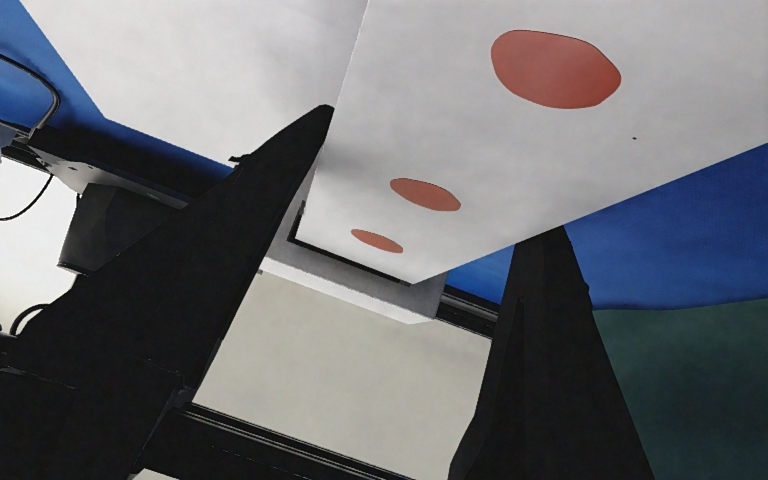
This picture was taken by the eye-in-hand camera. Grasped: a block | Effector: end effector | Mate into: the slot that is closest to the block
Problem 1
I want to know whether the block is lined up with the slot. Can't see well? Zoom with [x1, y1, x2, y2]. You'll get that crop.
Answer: [230, 0, 630, 400]
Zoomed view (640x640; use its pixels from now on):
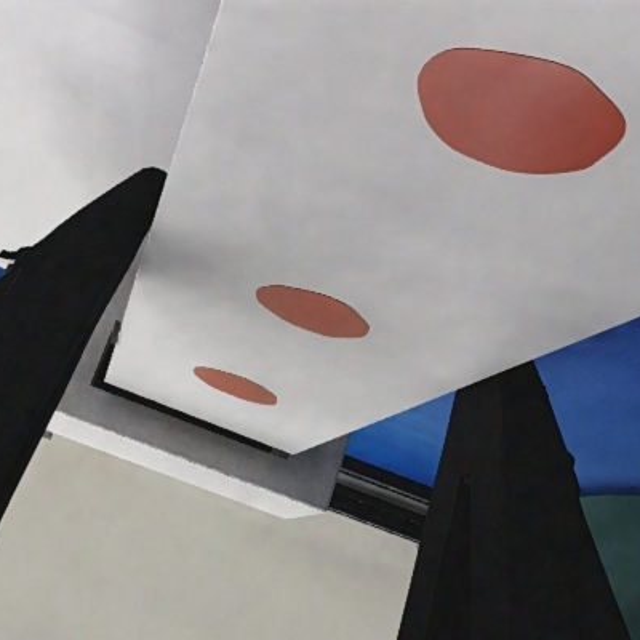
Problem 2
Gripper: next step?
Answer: Shift the block 0.0014 m to the left. Then push it straight in.
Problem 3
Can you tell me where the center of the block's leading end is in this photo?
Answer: (210, 391)
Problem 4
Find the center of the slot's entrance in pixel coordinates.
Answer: (202, 390)
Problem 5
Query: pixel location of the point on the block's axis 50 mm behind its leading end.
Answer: (249, 351)
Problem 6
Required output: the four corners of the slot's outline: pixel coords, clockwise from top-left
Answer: (115, 319), (308, 395), (287, 460), (89, 385)
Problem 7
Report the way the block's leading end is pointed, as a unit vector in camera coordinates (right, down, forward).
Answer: [-0.21, 0.18, 0.96]
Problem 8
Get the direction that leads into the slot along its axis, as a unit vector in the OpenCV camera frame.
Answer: [-0.21, 0.18, 0.96]
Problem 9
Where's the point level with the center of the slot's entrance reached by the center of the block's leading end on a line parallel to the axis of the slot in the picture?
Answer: (206, 394)
